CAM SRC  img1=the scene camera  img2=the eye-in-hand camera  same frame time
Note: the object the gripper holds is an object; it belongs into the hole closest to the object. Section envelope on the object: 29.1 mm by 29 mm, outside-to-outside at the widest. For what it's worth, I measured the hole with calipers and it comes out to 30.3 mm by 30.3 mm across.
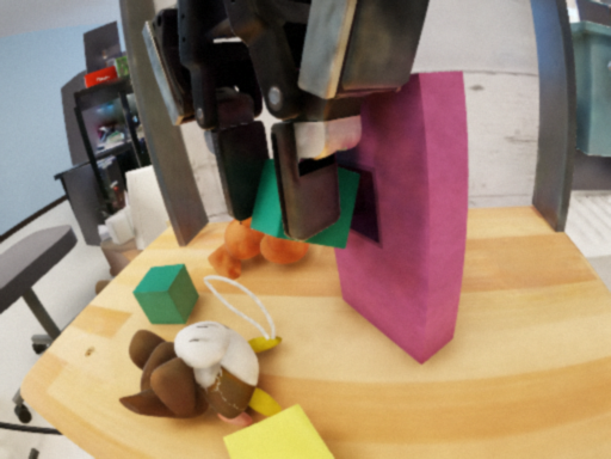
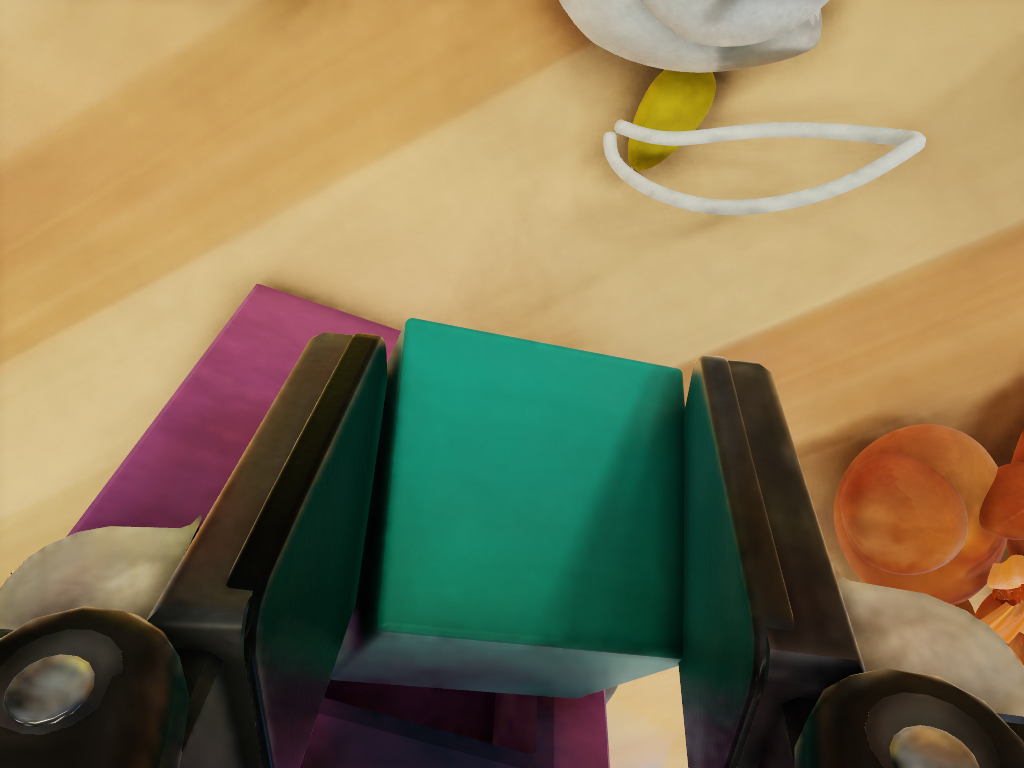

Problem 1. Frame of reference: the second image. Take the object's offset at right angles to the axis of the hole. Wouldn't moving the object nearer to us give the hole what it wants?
Yes
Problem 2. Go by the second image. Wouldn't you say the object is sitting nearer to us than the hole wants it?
No
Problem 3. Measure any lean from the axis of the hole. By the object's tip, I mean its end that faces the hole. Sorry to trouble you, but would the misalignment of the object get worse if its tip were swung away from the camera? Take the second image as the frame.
Yes
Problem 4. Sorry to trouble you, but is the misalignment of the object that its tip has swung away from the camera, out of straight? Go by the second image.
Yes
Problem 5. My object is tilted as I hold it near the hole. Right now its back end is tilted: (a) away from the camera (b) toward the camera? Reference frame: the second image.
b
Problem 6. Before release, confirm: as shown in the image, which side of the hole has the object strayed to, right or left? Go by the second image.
Right
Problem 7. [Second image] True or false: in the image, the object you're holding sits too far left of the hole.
False
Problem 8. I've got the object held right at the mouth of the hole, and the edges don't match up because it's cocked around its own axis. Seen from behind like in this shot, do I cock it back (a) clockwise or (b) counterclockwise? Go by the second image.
a
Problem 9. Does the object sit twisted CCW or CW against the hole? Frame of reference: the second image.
It sits twisted 12° CCW.
